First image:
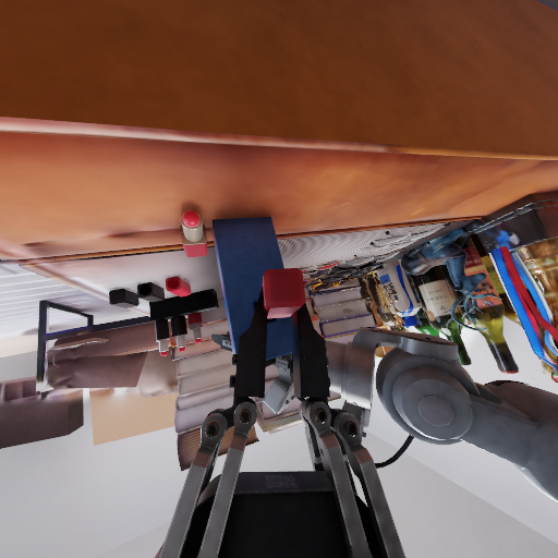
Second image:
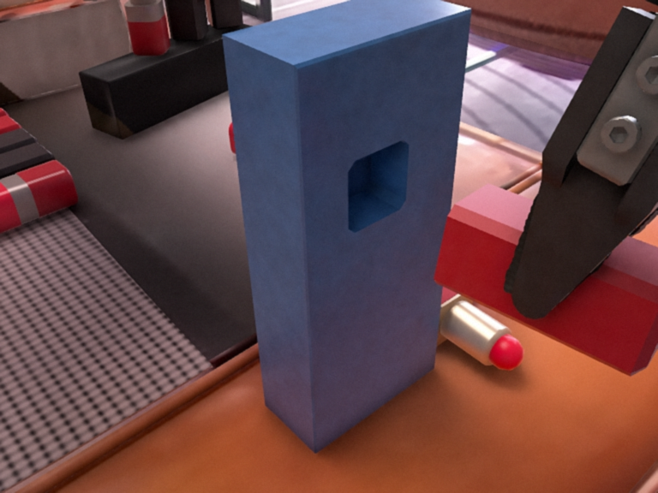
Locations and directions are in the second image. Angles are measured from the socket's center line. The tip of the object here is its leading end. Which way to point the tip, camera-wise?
Away from the camera.

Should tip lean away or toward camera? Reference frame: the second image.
away

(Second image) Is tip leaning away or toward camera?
toward

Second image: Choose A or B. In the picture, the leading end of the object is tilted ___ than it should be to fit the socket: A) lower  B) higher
A

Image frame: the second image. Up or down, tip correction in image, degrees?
Up 5°

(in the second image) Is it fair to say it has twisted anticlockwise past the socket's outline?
No

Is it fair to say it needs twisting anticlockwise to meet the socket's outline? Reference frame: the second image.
Yes

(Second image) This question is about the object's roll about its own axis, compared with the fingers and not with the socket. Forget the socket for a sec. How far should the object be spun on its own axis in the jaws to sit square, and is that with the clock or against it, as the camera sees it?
7 degrees with the clock

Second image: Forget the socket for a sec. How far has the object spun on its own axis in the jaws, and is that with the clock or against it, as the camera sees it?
7 degrees against the clock
